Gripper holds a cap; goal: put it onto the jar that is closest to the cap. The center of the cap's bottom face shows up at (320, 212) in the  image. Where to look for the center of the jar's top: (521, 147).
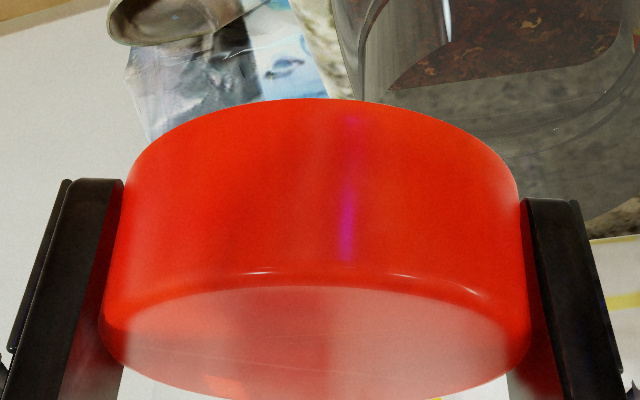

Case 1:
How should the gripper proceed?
Tilt the cap's rear end 8.7° toward the viewer, pivoting on its leading end. Move the cap 0.0310 m to the right and 0.0056 m away from the viewer. Then guide it straight on.
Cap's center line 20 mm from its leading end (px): (316, 346)
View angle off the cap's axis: 61.6°
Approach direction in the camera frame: [0.02, -0.78, 0.62]
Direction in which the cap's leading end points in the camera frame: [0.03, -0.87, 0.49]
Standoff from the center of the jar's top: 0.0136 m
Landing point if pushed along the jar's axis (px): (322, 144)
